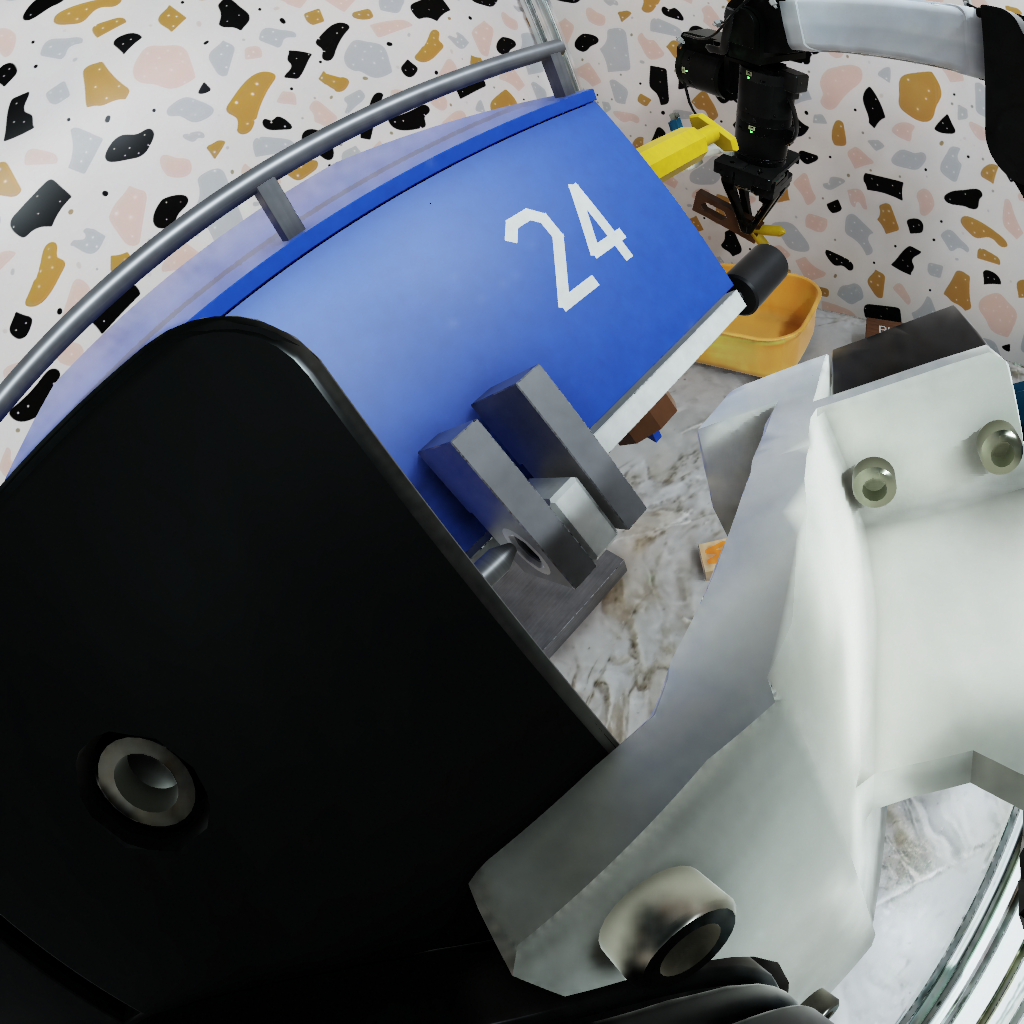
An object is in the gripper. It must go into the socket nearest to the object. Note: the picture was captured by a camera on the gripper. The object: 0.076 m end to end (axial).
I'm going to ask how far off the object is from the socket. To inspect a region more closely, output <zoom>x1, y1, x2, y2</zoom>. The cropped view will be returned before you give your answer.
<zoom>450, 510, 550, 610</zoom>
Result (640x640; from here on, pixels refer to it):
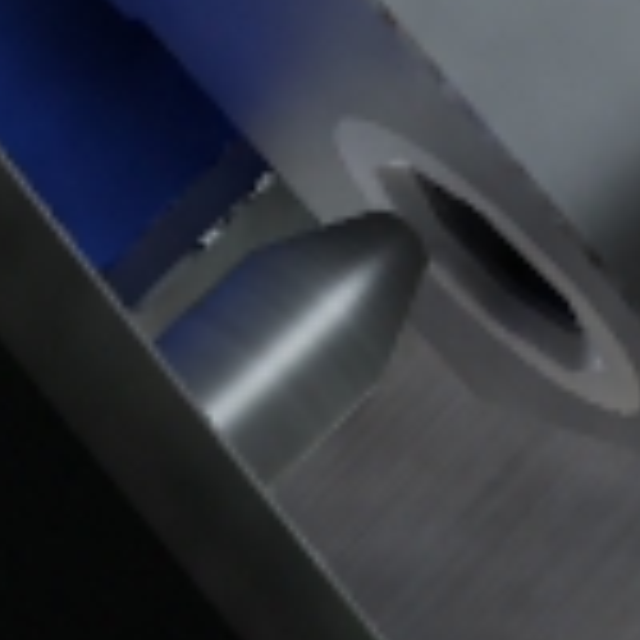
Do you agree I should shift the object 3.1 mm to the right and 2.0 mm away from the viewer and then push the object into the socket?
No. Tilt the object's rear end 2° to the right and 5° away from the viewer, pivoting on its leading end. Then make that move, and guide it straight in.
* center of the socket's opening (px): (487, 267)
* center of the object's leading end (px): (406, 232)
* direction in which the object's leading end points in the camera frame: [0.69, -0.63, 0.35]
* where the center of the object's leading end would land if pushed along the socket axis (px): (436, 201)
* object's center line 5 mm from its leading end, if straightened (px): (315, 325)
